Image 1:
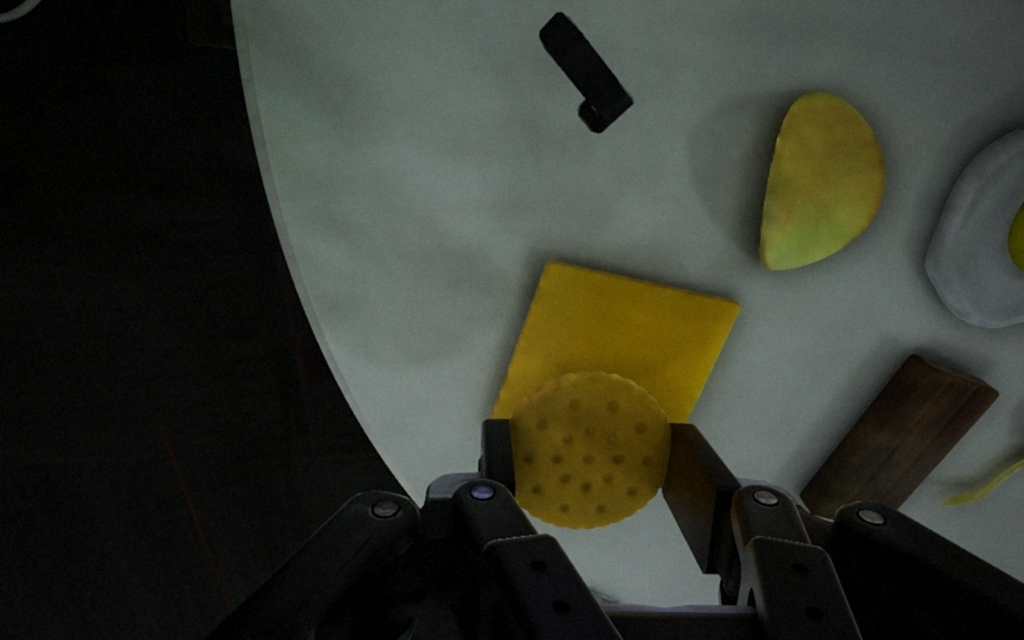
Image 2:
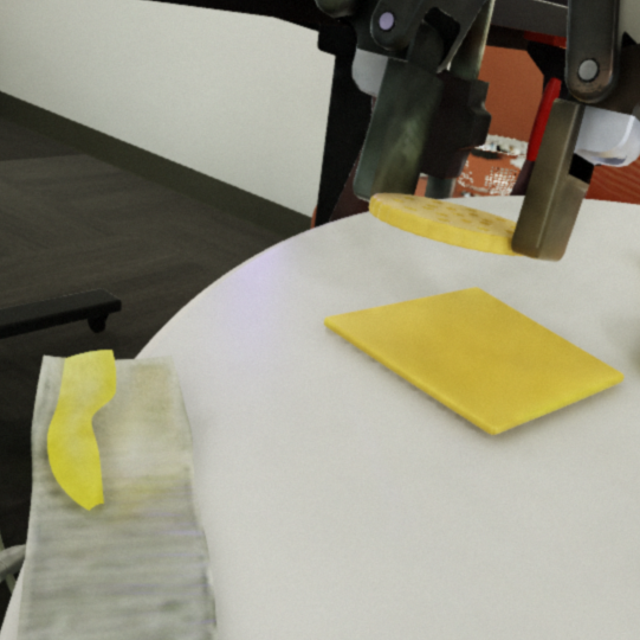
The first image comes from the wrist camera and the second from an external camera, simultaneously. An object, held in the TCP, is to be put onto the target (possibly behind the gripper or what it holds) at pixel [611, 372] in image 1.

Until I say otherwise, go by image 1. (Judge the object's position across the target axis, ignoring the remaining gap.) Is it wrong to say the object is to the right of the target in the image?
Yes
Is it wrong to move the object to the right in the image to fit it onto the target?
No
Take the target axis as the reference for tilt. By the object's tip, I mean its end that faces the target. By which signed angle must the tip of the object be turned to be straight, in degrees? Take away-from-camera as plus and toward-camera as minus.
-8°
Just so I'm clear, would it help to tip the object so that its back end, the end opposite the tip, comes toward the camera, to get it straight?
No
